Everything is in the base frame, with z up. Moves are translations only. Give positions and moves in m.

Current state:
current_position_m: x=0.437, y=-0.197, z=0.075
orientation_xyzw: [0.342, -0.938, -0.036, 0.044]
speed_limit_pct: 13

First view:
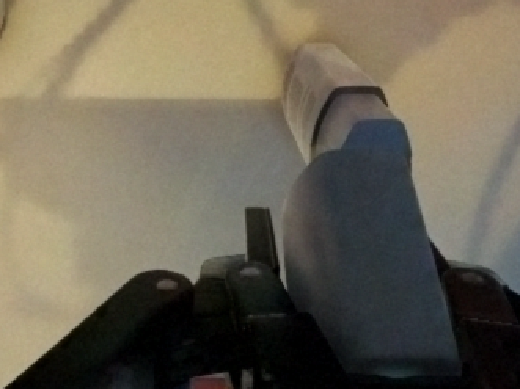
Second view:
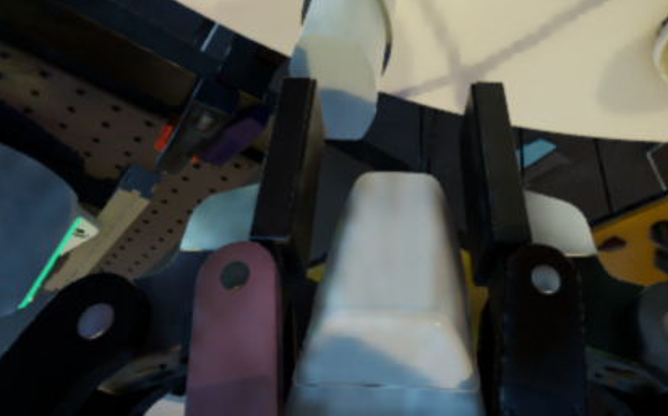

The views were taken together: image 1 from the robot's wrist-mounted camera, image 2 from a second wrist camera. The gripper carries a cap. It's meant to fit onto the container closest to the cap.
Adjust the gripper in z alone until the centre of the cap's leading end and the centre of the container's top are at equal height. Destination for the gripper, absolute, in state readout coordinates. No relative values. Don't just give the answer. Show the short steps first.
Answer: Now at x=0.437, y=-0.197, z=0.075
Move by x=0.000, y=0.000, z=-0.042
x: 0.437 + 0.000 = 0.437
y: -0.197 + 0.000 = -0.197
z: 0.075 - 0.042 = 0.033
Answer: x=0.437, y=-0.197, z=0.033

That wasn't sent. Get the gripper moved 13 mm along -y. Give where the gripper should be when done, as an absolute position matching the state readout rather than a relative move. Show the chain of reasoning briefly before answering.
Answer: Now at x=0.437, y=-0.197, z=0.075
Move by x=0.000, y=-0.013, z=0.000
x: 0.437 + 0.000 = 0.437
y: -0.197 - 0.013 = -0.210
z: 0.075 + 0.000 = 0.075
Answer: x=0.437, y=-0.210, z=0.075
